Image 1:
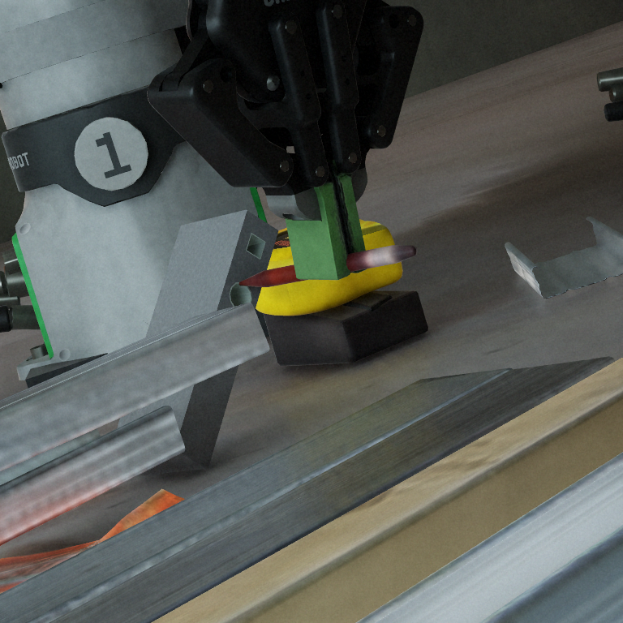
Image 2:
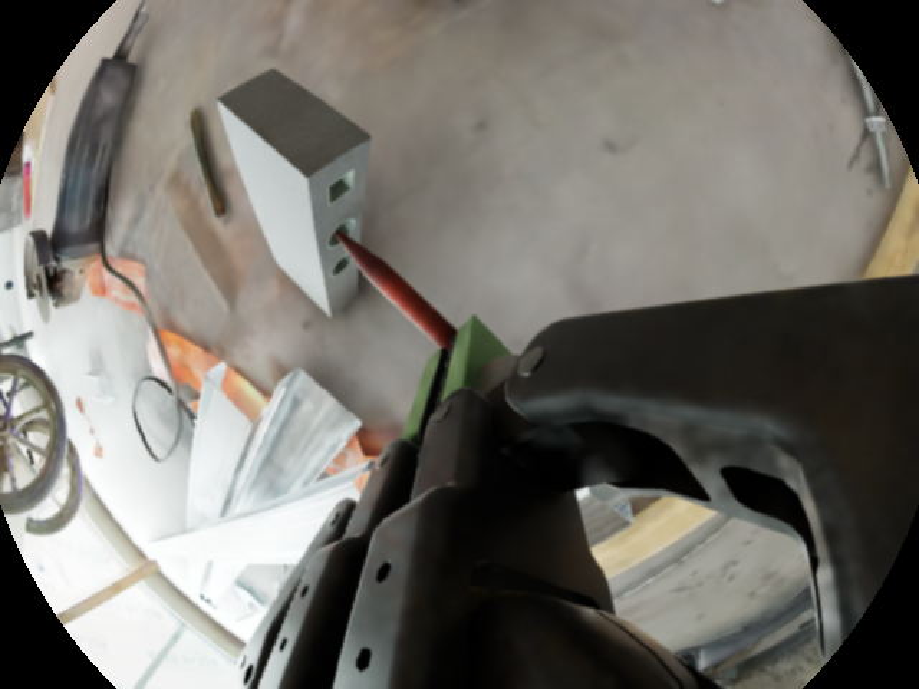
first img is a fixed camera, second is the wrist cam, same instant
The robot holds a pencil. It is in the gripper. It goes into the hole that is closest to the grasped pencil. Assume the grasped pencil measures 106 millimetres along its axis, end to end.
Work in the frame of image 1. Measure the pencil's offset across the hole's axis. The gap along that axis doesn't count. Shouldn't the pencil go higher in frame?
No
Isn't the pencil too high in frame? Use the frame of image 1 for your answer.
Yes
